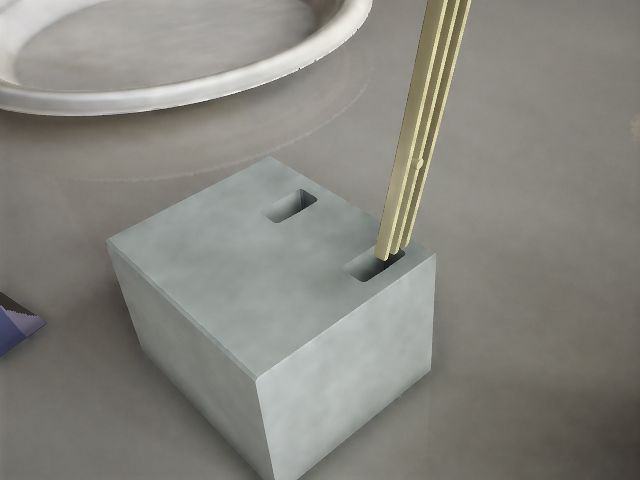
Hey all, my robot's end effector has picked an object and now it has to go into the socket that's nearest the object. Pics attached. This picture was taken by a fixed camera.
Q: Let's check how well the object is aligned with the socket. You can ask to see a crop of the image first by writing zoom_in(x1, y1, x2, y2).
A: zoom_in(290, 110, 570, 390)
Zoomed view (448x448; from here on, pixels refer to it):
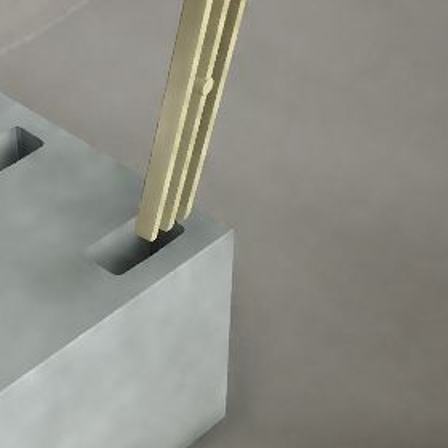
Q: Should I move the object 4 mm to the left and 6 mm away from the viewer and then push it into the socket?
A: Not yet. Tilt the object's top 12° to the left and 5° toward the viewer, pivoting on its leading end. Roll it 8° clockwise, as seen from its top. Then make that move, and guide it straight in.
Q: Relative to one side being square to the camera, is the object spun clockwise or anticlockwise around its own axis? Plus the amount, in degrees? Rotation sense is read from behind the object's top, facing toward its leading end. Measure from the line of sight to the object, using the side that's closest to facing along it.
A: Clockwise, 27°
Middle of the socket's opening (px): (135, 241)
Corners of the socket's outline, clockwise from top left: (79, 252), (151, 206), (189, 229), (117, 278)
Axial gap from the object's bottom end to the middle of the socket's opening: 8 mm
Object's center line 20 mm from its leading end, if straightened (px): (160, 103)
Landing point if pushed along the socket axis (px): (161, 267)
